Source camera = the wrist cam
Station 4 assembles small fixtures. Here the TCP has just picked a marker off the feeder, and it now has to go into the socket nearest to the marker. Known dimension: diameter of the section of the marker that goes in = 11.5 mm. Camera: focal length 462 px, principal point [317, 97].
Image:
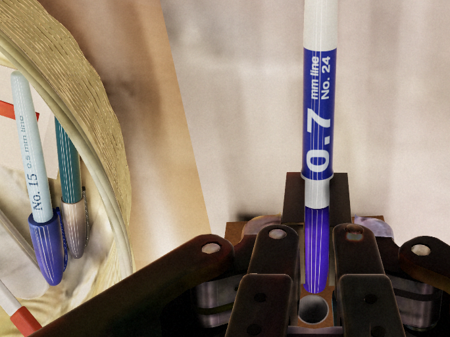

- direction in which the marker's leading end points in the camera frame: [-0.02, 0.91, 0.42]
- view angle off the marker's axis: 43°
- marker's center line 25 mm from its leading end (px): [315, 237]
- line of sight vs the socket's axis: 35°
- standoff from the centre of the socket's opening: 15.5 mm
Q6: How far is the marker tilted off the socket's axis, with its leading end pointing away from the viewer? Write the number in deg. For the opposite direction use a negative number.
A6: -6
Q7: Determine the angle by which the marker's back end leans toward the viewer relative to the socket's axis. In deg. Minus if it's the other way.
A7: -6
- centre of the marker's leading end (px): [314, 284]
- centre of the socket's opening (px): [312, 309]
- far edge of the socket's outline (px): [312, 295]
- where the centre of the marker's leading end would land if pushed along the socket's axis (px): [314, 307]
